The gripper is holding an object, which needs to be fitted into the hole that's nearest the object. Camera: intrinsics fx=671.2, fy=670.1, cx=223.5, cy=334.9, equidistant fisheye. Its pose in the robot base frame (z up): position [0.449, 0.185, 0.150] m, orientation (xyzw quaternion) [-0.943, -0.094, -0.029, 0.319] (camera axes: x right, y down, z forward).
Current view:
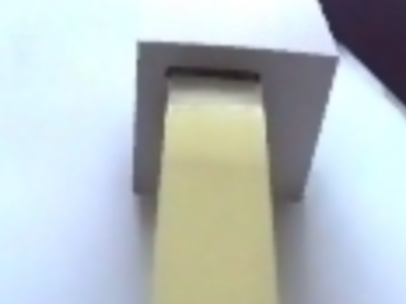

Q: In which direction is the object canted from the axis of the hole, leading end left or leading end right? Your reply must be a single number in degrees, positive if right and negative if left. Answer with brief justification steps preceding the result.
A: Leading end at (215,82)
50 mm back along its center line: (215,201)
If it were straight, that would be at (227,197)
The difference has a component of 12.3 px left
At about 4.37 px/mm, that's 12.3 / 4.37 = 2.8 mm
Its tail end leans asin(2.8 / 50) = 3° that way, so its leading end points right
Final answer: 3
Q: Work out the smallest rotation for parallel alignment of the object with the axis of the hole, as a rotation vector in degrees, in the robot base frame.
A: [-2, 0, 3]
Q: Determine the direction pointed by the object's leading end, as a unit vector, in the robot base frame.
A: [-0.17, 0.99, 0.03]
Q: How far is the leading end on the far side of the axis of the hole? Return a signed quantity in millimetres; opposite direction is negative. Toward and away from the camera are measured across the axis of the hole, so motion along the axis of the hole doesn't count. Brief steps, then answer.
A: Leading end at (215,82), hole at (213,75)
Gap along the axis ≈ 4.3 mm
Pushed straight in, it lands at (215,74)
Its miss has a component of 0.2 px towards the camera
Scale that way ≈ 2.89 px/mm
Offset = 0.2 / 2.89 = 0.1 mm
Final answer: -0.1
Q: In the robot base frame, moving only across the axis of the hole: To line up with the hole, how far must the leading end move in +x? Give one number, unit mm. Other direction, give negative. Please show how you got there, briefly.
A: Move right ≈ -0.6 mm, along [0.96, 0.22, 0.18]
Move away from the camera ≈ 0.1 mm, along [0.18, 0.04, -0.98]
x: -0.6 × 0.96 + 0.1 × 0.18 = -0.6 mm
Final answer: -0.6
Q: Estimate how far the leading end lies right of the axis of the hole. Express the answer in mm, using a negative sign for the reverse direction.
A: 0.6
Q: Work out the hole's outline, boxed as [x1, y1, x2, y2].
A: [164, 66, 261, 84]
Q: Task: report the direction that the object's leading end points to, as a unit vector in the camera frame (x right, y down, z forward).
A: [0.00, -0.82, 0.58]
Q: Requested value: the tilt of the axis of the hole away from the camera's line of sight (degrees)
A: 31
